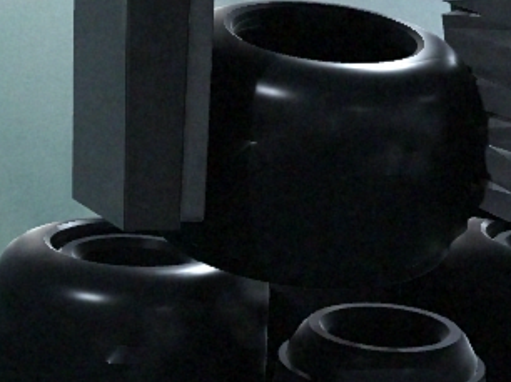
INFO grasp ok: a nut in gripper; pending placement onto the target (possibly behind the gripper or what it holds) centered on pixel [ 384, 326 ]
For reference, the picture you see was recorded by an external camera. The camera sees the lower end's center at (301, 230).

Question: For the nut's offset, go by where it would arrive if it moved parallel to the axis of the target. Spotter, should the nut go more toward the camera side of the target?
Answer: No
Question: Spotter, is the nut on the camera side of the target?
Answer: Yes
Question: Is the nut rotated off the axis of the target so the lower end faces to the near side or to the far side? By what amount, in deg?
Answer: Far side, 6°
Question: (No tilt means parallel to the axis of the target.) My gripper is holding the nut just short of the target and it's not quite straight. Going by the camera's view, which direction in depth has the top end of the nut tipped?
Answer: Toward the camera
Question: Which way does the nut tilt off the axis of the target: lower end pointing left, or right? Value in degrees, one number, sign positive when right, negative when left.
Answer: -2
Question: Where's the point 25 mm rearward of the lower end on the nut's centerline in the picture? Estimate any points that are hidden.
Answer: (323, 43)
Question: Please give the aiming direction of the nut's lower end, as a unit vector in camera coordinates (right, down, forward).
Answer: [-0.13, 0.92, 0.37]
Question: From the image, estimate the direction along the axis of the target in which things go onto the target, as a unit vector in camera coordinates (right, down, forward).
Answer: [-0.09, 0.96, 0.28]
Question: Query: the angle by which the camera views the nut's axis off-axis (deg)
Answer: 69°
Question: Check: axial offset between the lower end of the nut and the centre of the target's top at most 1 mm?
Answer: No
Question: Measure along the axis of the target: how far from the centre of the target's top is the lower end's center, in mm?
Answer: 13.1 mm
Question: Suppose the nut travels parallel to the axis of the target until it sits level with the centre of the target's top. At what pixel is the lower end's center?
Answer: (294, 327)
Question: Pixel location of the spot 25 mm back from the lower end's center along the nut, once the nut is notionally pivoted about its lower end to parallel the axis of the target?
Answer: (315, 37)
